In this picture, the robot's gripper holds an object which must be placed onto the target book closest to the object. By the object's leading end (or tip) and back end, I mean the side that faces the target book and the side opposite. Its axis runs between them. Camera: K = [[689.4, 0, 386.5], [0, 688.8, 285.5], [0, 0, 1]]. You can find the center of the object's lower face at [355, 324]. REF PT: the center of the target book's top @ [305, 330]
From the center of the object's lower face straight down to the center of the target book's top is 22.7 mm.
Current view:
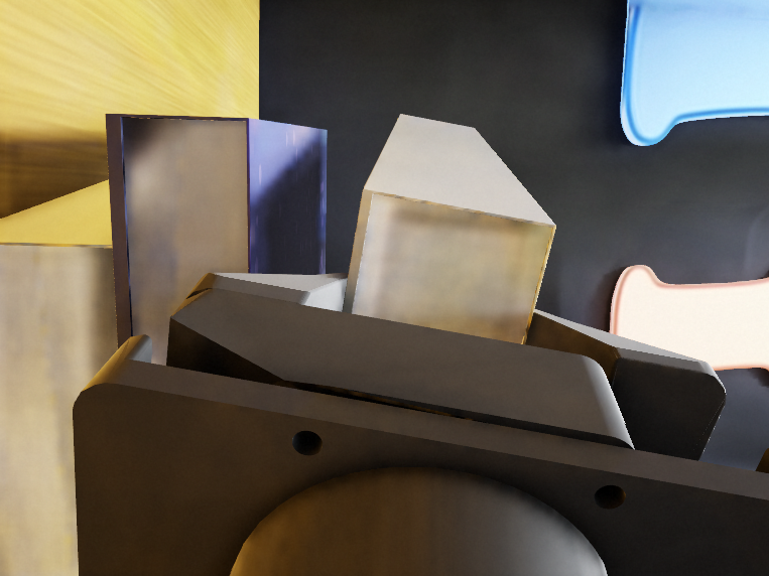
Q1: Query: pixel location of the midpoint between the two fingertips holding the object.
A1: [428, 309]
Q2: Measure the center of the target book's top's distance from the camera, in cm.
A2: 31.3 cm
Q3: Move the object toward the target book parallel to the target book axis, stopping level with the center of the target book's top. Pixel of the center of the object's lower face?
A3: [305, 323]
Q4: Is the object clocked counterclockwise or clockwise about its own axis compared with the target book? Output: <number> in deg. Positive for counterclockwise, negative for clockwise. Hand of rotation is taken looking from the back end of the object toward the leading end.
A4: 6
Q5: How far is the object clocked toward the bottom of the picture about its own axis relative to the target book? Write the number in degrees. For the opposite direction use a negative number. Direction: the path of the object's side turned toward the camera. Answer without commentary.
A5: 6
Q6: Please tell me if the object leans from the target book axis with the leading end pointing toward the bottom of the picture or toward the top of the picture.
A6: up
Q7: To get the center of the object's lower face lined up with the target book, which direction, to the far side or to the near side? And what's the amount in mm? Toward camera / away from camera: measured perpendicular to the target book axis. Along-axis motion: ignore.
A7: Hard to tell from this view: probably between 2.0 mm to the near side and 19.0 mm to the far side. A closer look or another angle would help.
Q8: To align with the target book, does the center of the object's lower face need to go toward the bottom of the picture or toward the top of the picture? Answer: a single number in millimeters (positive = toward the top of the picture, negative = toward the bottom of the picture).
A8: -3.0
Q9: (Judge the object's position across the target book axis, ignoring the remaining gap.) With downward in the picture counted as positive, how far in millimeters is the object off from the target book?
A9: -3.0 mm
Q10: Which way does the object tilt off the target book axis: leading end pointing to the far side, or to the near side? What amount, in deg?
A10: 1 degree to the far side
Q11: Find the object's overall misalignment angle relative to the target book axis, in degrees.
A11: 9
